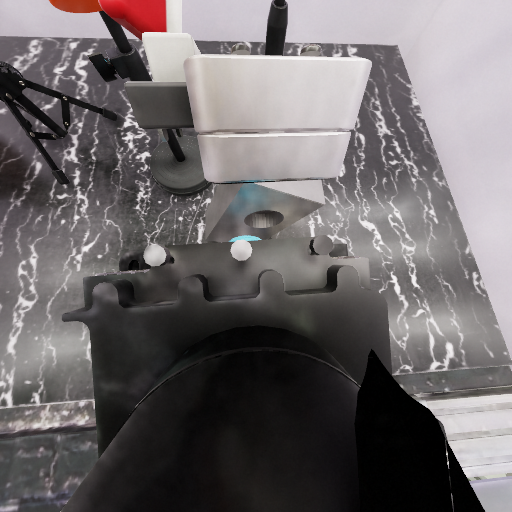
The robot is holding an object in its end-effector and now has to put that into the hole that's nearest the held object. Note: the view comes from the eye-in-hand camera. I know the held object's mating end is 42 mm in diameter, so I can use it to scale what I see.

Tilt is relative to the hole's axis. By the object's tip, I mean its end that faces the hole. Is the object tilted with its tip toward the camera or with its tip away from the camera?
It's tilted 8° with its tip away from the camera.
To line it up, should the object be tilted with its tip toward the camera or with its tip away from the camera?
Tilt it 8° with its tip toward the camera.
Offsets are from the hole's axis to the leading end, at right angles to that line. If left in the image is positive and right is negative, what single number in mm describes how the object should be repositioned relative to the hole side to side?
-21 mm
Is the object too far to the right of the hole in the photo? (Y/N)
N
